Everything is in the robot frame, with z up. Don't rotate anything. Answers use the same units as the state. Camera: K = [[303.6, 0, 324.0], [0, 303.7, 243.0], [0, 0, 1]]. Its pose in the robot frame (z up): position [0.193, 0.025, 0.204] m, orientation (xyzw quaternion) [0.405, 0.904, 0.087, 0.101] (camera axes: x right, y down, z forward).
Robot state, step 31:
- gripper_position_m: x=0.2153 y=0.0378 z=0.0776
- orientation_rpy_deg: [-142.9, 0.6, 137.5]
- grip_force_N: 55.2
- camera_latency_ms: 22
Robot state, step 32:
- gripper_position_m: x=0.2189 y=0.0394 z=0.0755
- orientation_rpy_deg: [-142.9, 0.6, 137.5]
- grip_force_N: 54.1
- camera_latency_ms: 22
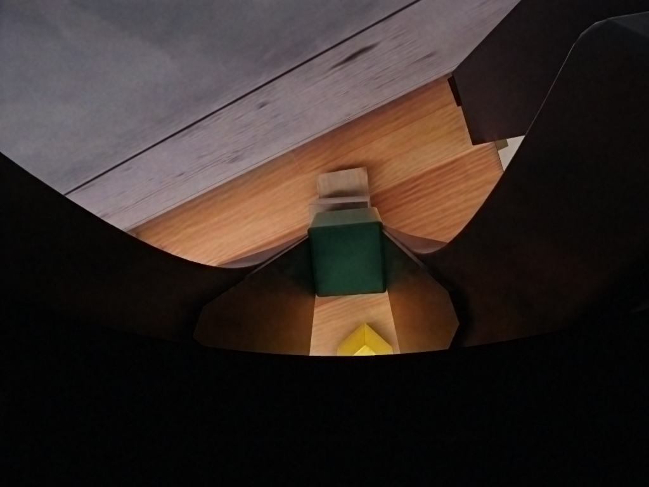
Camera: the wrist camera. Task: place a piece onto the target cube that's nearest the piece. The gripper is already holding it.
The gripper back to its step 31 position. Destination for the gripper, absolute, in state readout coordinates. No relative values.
x=0.2153 y=0.0378 z=0.0776

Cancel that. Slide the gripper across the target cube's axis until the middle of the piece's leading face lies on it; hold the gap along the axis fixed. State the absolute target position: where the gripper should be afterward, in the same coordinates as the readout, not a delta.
x=0.2204 y=0.0346 z=0.0755
